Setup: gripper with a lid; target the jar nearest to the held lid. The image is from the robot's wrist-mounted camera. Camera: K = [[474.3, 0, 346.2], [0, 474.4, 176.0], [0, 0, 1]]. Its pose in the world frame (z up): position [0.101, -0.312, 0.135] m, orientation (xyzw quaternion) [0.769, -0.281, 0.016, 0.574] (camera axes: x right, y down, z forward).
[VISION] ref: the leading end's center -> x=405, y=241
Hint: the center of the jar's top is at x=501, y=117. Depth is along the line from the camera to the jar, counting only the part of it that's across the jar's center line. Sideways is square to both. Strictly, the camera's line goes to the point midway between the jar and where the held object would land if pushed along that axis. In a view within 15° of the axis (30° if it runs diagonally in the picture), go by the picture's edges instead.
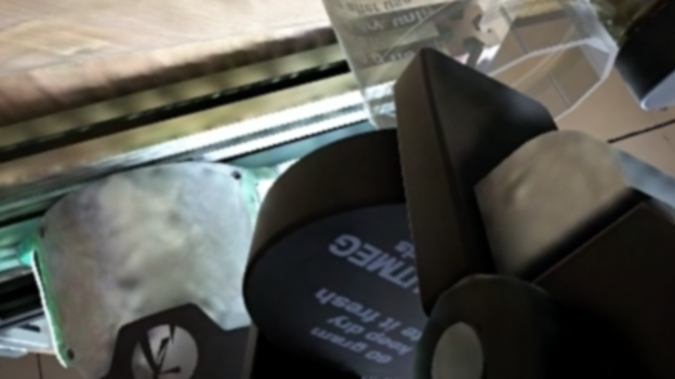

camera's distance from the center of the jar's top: 9.7 cm
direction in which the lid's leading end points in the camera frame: [0.04, -0.69, 0.72]
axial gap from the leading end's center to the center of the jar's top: 16 mm
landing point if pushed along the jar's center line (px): x=370, y=160
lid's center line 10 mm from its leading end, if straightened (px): x=429, y=297
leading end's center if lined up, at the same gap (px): x=542, y=192
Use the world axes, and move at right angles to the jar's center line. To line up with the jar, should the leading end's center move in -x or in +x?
+x
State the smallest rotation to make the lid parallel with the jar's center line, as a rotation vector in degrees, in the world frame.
[32, 8, 0]
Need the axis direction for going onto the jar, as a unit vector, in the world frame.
[0.00, 0.00, -1.00]
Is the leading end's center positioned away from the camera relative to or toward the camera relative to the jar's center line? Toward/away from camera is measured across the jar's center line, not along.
toward
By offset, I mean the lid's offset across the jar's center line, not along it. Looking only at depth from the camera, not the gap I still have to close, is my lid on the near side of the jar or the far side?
It's on the near side.
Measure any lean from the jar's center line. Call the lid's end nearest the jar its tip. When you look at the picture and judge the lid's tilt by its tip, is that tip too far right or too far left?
The tip is too far right.
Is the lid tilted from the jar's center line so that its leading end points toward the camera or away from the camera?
away
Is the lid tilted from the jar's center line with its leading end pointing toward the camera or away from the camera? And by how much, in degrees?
away, 32°
